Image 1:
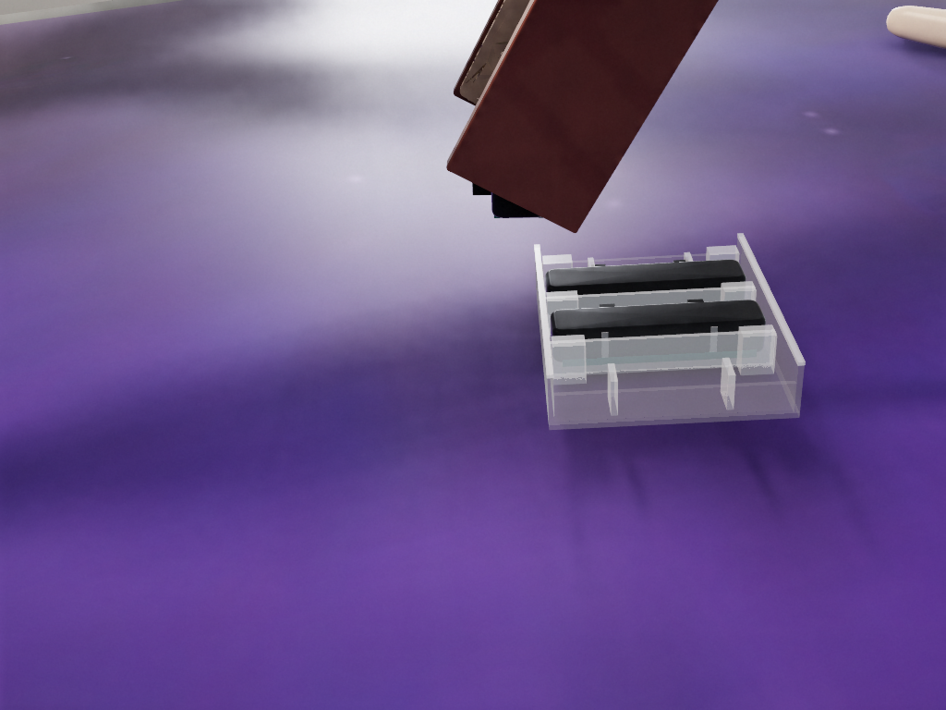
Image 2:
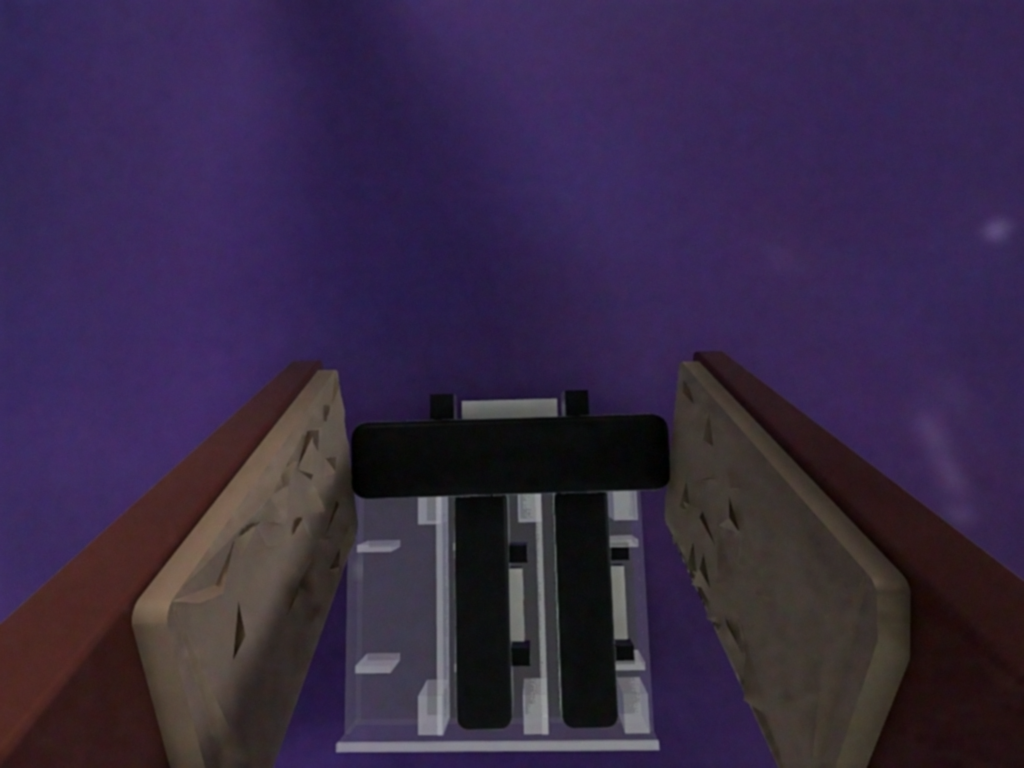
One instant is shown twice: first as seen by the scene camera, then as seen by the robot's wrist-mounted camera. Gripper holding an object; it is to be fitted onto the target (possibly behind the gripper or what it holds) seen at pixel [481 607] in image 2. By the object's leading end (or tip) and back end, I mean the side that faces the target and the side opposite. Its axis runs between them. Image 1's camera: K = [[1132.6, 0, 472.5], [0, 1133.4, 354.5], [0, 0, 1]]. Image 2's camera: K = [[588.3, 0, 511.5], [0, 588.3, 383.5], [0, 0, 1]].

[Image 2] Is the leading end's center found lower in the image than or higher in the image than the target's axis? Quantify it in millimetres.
26.6 mm higher
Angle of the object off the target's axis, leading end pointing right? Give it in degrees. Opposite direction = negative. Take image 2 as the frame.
-3
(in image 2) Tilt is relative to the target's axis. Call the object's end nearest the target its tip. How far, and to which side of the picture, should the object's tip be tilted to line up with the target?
3° to the right
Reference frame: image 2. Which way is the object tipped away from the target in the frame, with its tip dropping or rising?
rising
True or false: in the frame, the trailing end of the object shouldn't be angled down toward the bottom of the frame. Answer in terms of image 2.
True
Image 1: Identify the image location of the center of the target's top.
(656,314)
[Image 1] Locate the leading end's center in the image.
(508,183)
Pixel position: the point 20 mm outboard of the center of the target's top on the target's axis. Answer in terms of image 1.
(658,215)
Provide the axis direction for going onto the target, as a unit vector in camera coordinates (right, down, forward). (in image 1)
[0.06, 0.86, 0.50]
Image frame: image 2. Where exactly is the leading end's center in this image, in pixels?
(510,443)
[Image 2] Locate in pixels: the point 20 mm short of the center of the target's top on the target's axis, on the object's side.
(468,640)
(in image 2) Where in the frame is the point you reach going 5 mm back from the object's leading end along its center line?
(510,443)
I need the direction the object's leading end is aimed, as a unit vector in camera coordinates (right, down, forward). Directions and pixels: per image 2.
[-0.01, 0.11, 0.99]
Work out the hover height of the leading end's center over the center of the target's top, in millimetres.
25.0
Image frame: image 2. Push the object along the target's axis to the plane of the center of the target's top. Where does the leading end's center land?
(516,450)
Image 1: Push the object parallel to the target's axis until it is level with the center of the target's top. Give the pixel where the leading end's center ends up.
(514,305)
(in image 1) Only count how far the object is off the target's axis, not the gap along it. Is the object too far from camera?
Yes
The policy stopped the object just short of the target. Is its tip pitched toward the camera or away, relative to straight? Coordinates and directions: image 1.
Its tip is pitched toward the camera.
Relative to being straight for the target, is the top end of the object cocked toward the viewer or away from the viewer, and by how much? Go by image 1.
Away from the viewer, 3°
